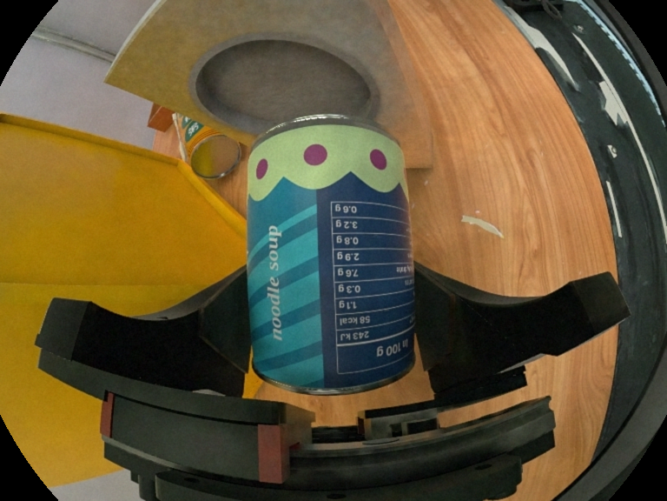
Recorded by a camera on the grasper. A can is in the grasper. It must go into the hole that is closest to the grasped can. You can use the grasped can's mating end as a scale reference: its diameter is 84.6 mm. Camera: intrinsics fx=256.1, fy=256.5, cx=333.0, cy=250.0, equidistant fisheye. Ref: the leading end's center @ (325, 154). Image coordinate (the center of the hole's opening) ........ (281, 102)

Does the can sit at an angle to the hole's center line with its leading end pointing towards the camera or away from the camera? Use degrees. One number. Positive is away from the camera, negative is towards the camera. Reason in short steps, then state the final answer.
If it were straight, the can would be seen about 68° from end-on
It's seen about 65° from end-on
Its tail end leans 68 - 65 = 3° towards the camera, so its leading end points away from the camera
Answer: +3

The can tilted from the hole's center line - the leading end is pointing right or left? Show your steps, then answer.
Leading end at (325, 154)
50 mm back along its center line: (328, 243)
If it were straight, that would be at (316, 243)
The difference has a component of 11.4 px right
At about 1.89 px/mm, that's 11.4 / 1.89 = 6.0 mm
Its tail end leans asin(6.0 / 50) = 7° that way, so its leading end points left
Answer: left

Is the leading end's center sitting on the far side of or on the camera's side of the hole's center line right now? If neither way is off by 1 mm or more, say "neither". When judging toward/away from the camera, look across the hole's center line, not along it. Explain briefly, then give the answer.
Leading end at (325, 154), hole at (281, 102)
Gap along the axis ≈ 18.8 mm
Pushed straight in, it lands at (329, 126)
Its miss has a component of 17.9 px away from the camera
Scale that way ≈ 0.9 px/mm
Offset = 17.9 / 0.9 = 19.9 mm
Answer: far side

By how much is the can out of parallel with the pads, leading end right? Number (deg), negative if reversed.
+1

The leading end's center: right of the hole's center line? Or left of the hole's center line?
right

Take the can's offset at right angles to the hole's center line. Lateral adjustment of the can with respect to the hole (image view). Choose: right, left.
Left
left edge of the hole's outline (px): (198, 99)
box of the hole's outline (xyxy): [195, 39, 371, 138]
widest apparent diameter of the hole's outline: 177 px
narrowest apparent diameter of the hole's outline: 97 px
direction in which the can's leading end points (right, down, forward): [-0.04, -1.00, 0.07]
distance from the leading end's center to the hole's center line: 34.0 mm
